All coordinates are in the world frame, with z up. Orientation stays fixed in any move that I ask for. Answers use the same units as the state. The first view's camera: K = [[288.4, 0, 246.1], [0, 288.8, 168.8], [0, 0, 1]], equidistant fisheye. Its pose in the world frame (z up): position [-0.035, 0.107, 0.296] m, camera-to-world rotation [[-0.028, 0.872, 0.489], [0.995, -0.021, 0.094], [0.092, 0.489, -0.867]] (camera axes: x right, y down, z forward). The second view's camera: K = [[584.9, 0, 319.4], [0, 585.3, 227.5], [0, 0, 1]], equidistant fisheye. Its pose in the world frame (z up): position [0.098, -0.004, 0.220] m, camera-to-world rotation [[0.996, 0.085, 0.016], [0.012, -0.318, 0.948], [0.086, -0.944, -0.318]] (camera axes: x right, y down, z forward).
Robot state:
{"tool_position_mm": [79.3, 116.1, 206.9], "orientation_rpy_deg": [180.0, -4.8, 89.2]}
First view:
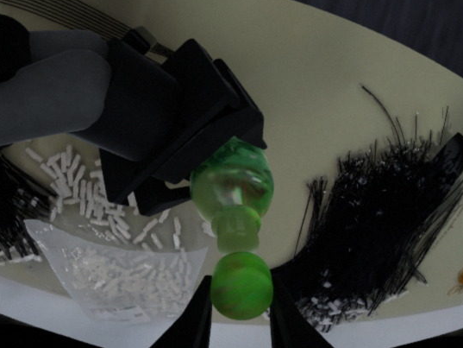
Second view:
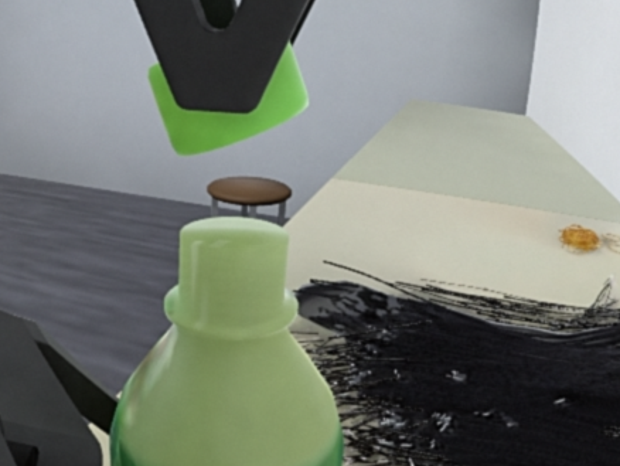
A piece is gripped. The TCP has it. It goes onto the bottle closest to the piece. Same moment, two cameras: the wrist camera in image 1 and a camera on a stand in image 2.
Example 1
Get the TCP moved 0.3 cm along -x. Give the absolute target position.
[76.3, 116.1, 206.9]
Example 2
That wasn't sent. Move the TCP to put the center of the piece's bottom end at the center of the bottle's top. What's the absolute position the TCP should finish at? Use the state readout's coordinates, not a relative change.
[78.8, 116.3, 183.2]
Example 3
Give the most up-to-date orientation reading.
[180.0, -4.8, 89.2]
